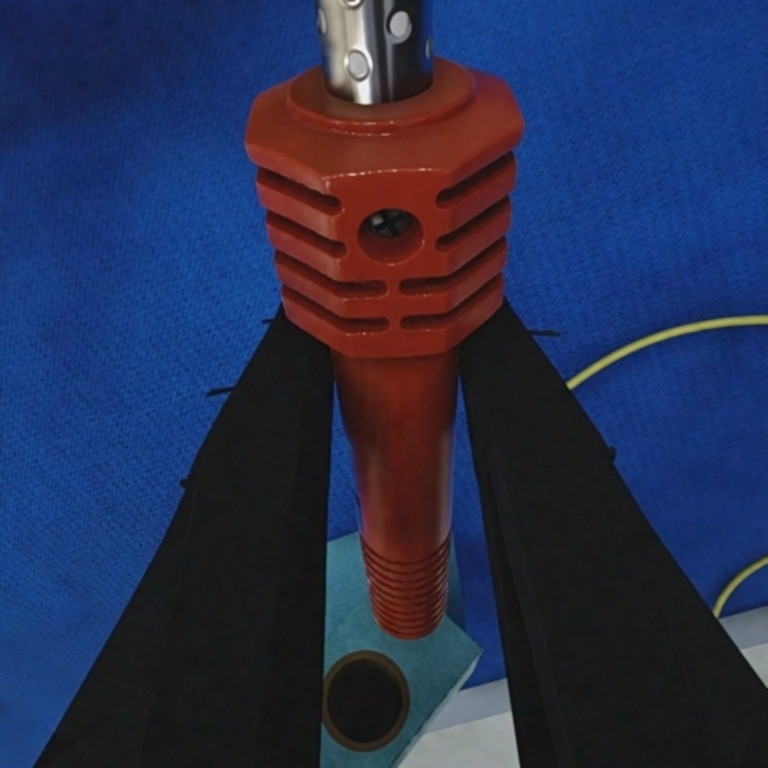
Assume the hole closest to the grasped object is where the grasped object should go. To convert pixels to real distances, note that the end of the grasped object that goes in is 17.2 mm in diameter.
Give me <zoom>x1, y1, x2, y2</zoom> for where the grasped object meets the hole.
<zoom>140, 318, 590, 768</zoom>
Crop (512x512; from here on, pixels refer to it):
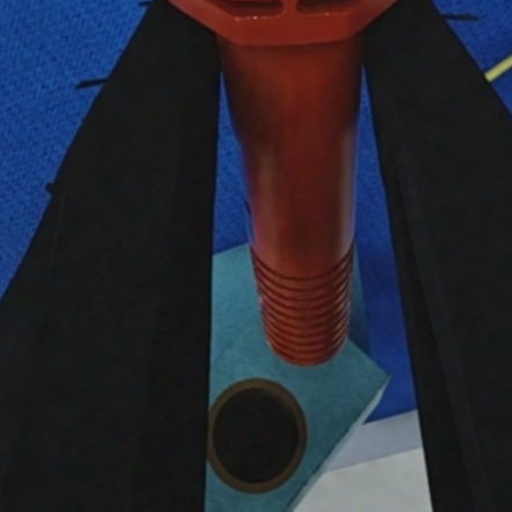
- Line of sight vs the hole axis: 7 degrees
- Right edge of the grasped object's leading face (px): [348, 324]
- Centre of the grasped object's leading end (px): [306, 325]
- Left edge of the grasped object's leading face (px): [263, 325]
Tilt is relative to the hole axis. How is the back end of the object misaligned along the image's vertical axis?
Tilted up
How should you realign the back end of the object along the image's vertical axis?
Tilt it down
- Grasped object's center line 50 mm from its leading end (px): [298, 177]
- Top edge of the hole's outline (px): [256, 387]
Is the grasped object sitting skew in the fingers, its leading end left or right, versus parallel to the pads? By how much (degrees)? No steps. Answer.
0 degrees
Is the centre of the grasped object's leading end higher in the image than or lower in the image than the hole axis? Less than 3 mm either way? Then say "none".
Higher
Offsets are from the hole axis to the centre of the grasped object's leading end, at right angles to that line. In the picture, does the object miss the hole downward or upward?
It misses upward in the picture.
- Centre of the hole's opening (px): [255, 433]
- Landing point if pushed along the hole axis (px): [307, 346]
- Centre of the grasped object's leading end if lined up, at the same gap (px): [246, 422]
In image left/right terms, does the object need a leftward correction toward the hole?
Yes
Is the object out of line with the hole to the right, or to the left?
right
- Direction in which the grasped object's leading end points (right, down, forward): [0.05, 0.69, 0.72]
